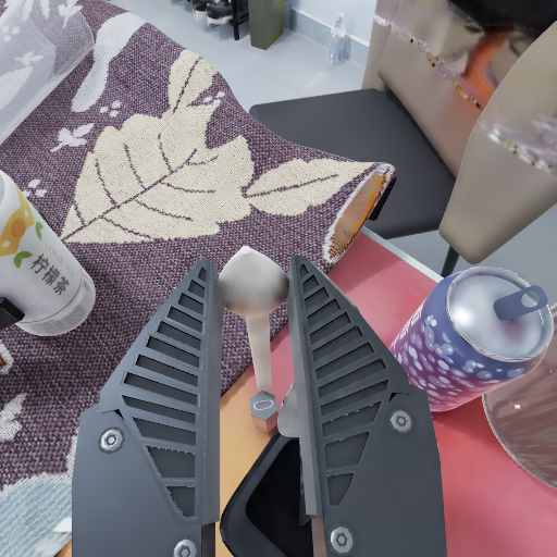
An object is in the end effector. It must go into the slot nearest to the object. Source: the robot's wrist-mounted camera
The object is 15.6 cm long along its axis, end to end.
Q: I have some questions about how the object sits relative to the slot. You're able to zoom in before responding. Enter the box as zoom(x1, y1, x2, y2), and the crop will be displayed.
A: zoom(210, 330, 320, 440)
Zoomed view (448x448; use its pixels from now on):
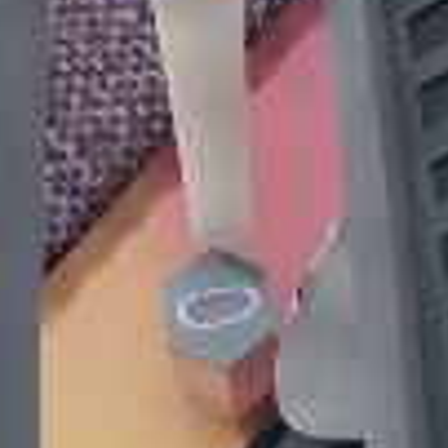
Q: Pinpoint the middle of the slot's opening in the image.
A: (218, 306)
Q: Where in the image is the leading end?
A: (224, 237)
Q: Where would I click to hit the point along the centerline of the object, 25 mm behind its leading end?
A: (218, 194)
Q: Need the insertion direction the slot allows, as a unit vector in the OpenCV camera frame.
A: [-0.01, 0.48, 0.87]
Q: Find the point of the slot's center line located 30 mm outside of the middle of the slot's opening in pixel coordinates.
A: (212, 262)
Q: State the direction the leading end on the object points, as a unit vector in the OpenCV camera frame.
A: [0.00, 0.48, 0.88]
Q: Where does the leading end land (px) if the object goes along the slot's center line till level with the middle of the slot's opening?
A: (224, 242)
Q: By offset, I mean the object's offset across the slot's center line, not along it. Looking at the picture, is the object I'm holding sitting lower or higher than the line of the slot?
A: higher
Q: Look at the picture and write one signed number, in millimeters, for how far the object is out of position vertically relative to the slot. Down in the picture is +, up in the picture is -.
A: -9 mm
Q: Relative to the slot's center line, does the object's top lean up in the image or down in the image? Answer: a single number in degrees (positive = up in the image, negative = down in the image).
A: 0
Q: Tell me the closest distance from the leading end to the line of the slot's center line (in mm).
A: 9
